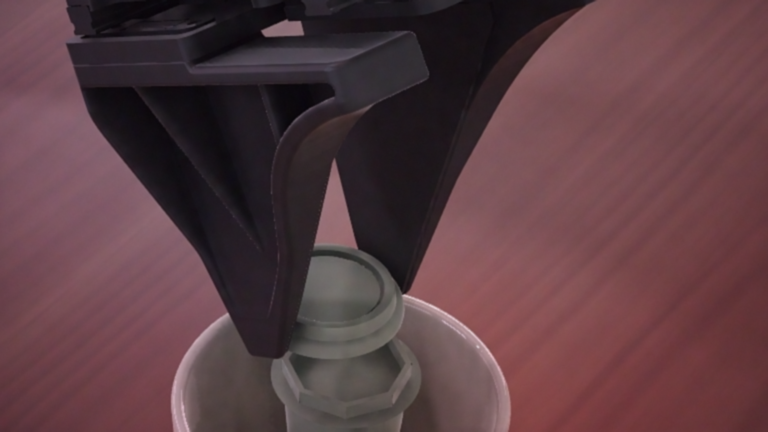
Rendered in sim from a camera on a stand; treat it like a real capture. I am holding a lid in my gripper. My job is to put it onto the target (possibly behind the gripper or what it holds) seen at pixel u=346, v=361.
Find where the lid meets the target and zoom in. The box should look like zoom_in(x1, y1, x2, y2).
zoom_in(200, 102, 530, 432)
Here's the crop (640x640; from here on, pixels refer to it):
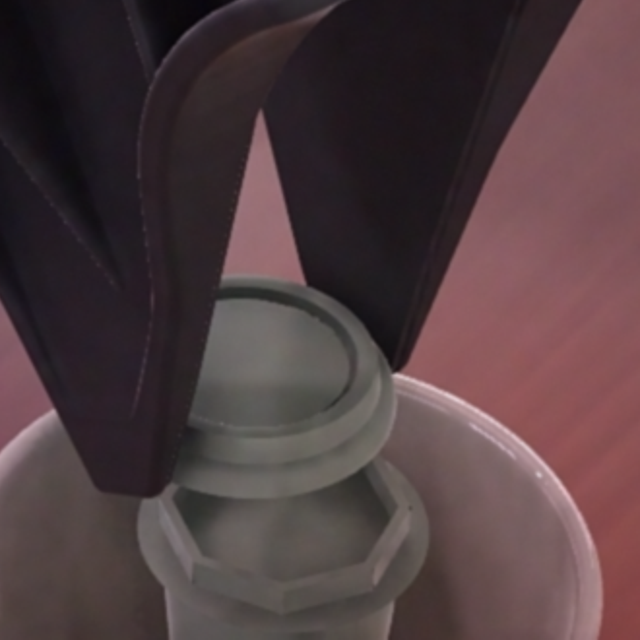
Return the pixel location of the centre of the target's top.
(284, 502)
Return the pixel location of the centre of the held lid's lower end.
(245, 400)
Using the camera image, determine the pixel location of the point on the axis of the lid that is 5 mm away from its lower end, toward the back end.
(248, 368)
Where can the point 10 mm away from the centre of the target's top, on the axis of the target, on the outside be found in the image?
(287, 442)
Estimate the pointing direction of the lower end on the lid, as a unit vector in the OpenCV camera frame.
[-0.07, 0.78, 0.62]
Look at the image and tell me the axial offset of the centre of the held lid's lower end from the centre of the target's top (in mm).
14.8
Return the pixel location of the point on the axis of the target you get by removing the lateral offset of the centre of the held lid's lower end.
(288, 413)
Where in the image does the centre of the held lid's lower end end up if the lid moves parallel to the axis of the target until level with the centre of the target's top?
(242, 489)
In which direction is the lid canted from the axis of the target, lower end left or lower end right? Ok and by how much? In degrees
1 degree left
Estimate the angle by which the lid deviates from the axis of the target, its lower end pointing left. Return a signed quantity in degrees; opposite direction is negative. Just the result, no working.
1
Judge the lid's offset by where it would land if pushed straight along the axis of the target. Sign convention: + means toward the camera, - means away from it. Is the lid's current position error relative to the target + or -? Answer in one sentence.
The error is -.
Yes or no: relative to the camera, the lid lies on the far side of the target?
Yes
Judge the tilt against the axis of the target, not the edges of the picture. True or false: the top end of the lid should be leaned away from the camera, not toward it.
False
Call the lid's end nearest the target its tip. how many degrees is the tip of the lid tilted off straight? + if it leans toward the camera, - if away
+3°
